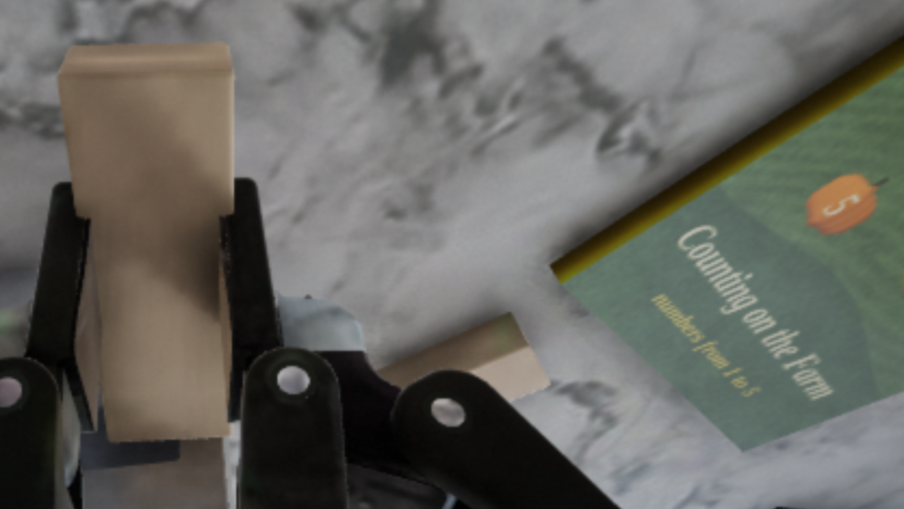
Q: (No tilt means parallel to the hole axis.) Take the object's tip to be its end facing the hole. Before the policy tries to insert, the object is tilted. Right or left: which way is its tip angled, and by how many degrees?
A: Left, 7 degrees
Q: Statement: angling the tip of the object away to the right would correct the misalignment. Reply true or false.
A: true
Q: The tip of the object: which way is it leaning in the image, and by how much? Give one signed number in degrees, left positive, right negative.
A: 7°
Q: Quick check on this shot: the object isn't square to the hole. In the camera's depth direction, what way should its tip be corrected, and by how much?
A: Away from the camera, 8°
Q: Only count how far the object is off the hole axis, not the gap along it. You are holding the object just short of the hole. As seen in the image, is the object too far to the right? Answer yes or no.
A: Yes
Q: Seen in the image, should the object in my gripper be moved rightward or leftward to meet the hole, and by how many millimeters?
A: Leftward, 11.9 mm
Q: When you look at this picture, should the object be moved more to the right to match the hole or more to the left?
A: left
